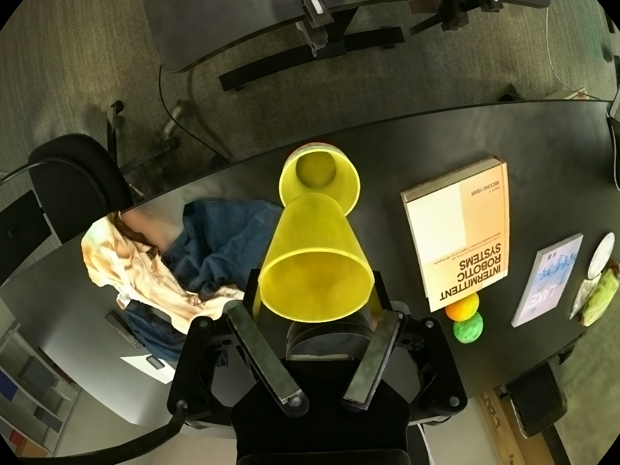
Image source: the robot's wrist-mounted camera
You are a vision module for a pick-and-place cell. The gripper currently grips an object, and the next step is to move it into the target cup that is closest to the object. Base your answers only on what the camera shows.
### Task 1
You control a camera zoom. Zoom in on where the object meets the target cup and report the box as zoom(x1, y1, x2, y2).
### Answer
zoom(160, 120, 410, 370)
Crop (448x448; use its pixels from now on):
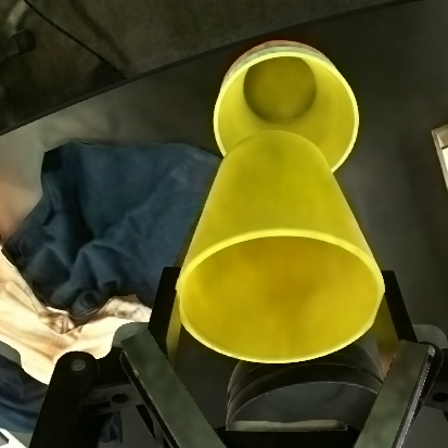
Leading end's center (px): (273, 176)
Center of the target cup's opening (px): (286, 124)
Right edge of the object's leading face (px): (328, 170)
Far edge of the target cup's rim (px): (293, 185)
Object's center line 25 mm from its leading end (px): (275, 207)
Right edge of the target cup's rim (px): (354, 116)
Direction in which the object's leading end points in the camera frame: [-0.02, -0.62, 0.78]
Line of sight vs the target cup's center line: 19°
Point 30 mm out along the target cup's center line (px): (290, 144)
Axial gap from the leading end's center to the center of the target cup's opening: 22.9 mm
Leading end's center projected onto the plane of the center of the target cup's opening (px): (272, 158)
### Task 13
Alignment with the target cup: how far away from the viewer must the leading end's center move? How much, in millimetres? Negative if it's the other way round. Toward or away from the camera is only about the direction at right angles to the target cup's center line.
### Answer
-19.1
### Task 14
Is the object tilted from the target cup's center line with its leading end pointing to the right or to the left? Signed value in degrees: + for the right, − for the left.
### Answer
1
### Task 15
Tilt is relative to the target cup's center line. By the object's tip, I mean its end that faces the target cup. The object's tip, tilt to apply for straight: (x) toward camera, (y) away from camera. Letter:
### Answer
y
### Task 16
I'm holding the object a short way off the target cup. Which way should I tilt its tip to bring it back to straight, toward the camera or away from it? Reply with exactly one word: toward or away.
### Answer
away
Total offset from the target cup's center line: 21.6 mm
